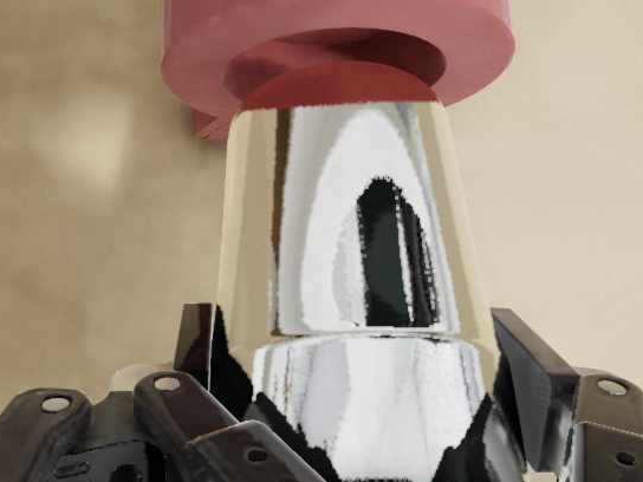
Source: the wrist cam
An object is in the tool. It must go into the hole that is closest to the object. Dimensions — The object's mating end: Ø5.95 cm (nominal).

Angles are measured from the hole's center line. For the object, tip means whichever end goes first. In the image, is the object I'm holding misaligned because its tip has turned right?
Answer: No
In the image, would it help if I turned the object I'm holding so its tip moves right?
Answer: Yes
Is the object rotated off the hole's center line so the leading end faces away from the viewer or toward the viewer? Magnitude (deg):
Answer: away, 15°
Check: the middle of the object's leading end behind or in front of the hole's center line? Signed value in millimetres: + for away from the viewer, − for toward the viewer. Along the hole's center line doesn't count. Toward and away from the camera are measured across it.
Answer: 0.4
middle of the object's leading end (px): [334, 119]
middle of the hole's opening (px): [332, 78]
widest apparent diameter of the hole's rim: 224 px
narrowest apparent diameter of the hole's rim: 85 px
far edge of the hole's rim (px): [333, 113]
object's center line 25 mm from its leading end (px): [340, 201]
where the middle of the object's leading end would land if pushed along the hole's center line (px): [333, 78]
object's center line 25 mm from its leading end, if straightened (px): [337, 209]
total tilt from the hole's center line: 15°
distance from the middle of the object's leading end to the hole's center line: 0.5 mm
